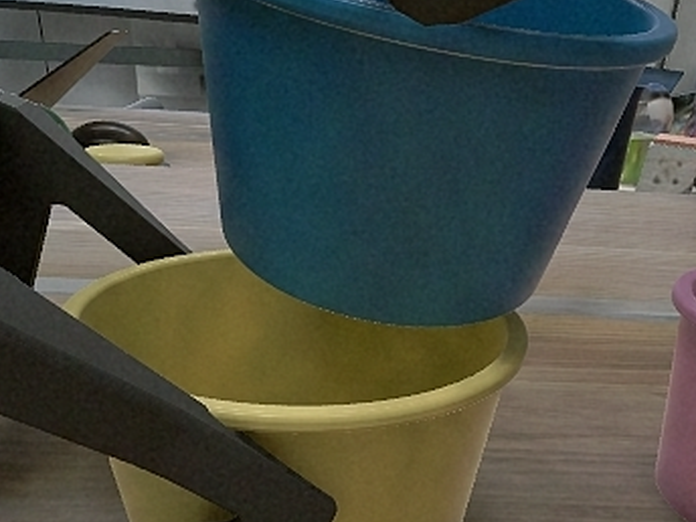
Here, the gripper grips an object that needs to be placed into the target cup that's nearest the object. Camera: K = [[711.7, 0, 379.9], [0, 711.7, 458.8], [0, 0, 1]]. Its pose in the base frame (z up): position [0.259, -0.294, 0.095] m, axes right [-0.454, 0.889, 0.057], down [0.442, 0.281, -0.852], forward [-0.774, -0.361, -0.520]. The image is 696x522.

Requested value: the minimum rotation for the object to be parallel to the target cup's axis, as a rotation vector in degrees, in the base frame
[11, -7, 0]
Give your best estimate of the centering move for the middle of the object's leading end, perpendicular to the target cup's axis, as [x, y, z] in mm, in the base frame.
[20.4, -7.9, 0.0]
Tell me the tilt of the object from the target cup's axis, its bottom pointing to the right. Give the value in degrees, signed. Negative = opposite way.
-6
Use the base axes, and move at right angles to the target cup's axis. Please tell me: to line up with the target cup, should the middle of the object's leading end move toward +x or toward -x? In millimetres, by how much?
+x, 20.4 mm
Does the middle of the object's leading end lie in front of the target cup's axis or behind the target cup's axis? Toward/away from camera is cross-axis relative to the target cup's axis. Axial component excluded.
behind
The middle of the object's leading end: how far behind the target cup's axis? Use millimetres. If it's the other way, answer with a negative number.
+14.0
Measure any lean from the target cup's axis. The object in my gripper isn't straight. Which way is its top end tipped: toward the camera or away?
Toward the camera.
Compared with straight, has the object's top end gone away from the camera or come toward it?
Toward
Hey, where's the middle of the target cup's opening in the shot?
(299, 308)
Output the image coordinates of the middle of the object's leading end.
(383, 240)
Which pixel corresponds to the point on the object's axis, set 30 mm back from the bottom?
(411, 86)
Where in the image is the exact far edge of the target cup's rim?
(309, 251)
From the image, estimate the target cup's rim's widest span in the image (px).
432 px
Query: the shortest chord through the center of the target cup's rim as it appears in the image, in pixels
153 px
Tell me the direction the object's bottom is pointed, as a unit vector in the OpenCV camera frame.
[-0.16, 0.72, 0.67]
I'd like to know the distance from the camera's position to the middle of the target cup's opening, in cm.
14.6 cm
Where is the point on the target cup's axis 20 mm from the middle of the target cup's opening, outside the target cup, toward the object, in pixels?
(298, 204)
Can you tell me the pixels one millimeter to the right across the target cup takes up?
5.1
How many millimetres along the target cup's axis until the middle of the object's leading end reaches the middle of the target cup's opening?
10.7 mm
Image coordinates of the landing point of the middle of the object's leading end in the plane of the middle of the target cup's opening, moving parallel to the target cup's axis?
(380, 290)
